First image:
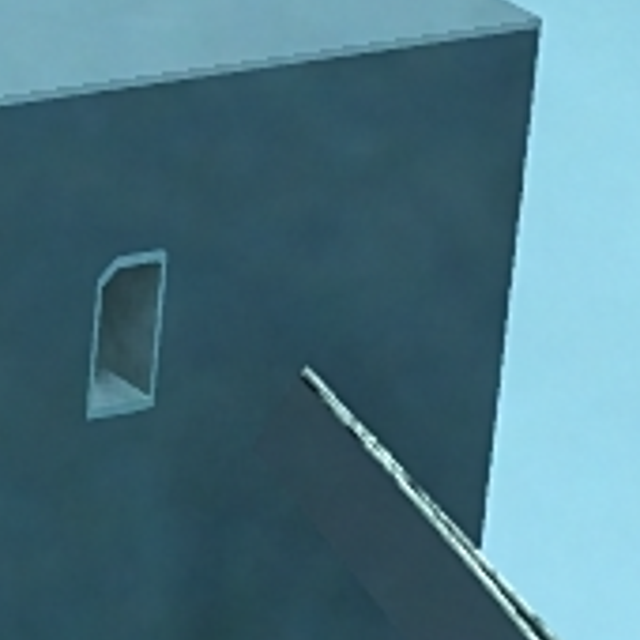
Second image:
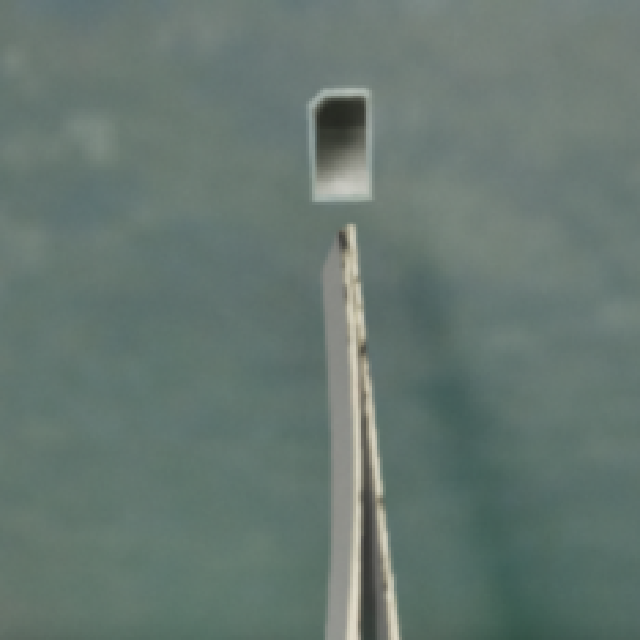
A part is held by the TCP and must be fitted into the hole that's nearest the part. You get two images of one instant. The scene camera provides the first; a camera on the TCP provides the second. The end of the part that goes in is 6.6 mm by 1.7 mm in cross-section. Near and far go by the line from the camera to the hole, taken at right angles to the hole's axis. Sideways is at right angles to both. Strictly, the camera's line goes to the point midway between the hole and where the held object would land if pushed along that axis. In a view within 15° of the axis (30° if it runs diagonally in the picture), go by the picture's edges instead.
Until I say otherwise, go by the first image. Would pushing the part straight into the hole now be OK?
No. Swing the part's rear end 17° toward the top of the picture and 13° nearer to the camera, pivoting on its leading end. Roll it 15° anticlockwise, as seen from its rear end. Move the part 1 mm toward the bottom of the picture and 1 mm further from the camera. Then slide it straight in.
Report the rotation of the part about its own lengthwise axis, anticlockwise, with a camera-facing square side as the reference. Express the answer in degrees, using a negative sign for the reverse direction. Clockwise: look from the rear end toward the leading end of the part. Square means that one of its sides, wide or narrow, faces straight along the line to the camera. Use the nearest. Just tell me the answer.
32
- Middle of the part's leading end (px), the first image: (278, 404)
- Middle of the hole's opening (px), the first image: (126, 334)
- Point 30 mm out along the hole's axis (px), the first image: (408, 509)
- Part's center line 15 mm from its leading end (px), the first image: (408, 571)
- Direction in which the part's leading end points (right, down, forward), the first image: [-0.49, -0.68, 0.55]
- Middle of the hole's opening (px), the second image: (340, 146)
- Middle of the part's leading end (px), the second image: (338, 245)
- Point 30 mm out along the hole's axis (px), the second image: (340, 373)
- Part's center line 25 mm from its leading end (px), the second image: (347, 542)
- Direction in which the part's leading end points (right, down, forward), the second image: [-0.04, -0.92, 0.40]
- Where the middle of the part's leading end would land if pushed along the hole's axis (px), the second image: (338, 129)
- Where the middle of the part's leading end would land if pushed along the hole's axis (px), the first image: (126, 310)
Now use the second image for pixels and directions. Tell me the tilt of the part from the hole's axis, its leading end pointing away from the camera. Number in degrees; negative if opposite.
-21
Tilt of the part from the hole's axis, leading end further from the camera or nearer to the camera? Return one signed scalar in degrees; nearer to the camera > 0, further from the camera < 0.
21
